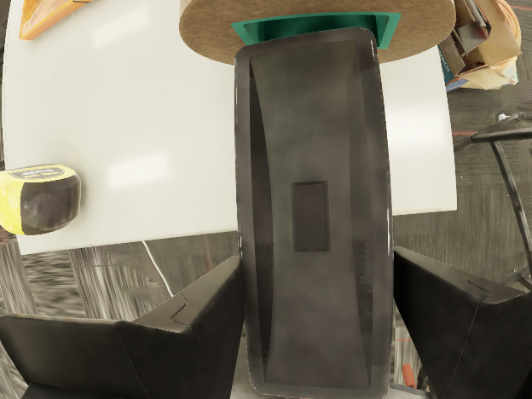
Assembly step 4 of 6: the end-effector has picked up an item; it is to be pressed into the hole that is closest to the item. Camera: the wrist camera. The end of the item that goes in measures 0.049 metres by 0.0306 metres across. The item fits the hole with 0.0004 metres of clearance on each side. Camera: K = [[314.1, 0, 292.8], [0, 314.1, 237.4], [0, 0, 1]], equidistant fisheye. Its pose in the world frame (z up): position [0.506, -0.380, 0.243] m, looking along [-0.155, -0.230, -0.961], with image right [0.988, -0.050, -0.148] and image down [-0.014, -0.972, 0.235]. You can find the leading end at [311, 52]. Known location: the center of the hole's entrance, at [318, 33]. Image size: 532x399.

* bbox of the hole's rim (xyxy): [241, 15, 392, 53]
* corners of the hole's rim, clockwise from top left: [241, 24], [392, 15], [379, 47], [261, 53]
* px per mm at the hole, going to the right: 2.7
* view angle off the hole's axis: 66 deg
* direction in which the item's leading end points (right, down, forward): [-0.05, -1.00, -0.06]
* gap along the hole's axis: 0.71 cm
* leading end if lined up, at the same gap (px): [319, 50]
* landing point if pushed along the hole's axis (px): [310, 36]
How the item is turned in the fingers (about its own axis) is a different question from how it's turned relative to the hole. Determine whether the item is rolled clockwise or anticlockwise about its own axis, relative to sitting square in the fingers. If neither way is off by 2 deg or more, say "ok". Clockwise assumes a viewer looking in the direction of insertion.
anticlockwise
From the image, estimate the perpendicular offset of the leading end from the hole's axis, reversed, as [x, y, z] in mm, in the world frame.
[3.3, 0.0, 1.7]
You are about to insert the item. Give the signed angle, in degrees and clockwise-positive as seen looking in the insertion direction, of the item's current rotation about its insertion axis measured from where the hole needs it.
-8°
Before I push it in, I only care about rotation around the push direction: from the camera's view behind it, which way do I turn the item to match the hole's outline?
Clockwise
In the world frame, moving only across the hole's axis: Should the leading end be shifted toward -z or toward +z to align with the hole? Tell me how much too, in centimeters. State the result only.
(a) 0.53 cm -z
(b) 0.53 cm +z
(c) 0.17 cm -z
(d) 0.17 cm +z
d
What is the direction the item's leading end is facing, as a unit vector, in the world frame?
[-0.02, 0.99, -0.17]
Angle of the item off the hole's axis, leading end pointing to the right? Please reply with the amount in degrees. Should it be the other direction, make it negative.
-1
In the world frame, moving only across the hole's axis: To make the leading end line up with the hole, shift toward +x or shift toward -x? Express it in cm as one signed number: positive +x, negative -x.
0.33
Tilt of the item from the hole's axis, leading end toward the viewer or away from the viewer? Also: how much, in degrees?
away, 10 deg
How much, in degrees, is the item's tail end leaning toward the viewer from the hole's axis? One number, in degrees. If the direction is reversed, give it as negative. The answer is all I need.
10
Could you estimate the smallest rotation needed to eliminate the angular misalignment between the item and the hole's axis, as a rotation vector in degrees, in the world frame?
[10, 0, -1]
